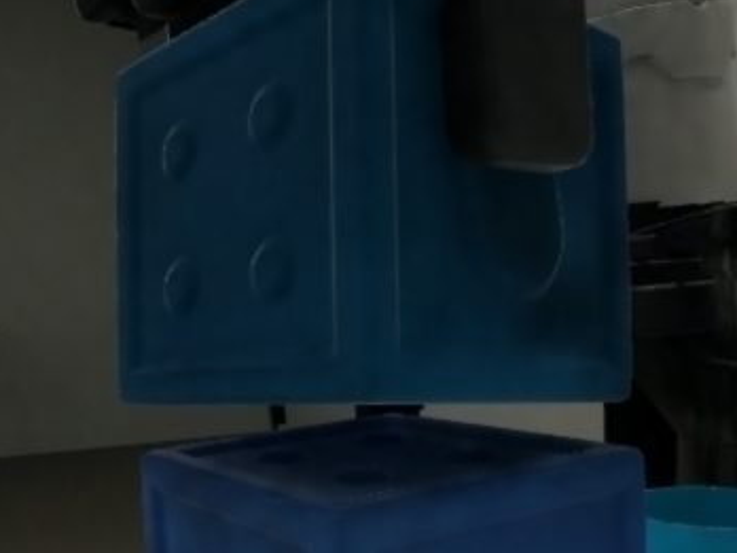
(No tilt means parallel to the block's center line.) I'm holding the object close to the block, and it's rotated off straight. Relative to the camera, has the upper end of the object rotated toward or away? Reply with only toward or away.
away
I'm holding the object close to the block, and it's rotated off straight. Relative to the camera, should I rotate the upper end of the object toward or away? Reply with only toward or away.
toward
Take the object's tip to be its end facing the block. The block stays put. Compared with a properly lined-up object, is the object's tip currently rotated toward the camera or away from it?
The tip is rotated 8.2° toward the camera.
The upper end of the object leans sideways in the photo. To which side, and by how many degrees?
Right, 2.2°
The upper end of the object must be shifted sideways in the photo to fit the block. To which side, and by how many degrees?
Left, 2.2°
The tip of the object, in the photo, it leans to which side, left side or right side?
left
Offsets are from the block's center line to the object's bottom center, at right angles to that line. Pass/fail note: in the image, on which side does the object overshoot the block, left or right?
Left
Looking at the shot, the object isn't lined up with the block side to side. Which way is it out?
Left
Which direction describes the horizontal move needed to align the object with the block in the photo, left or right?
Right
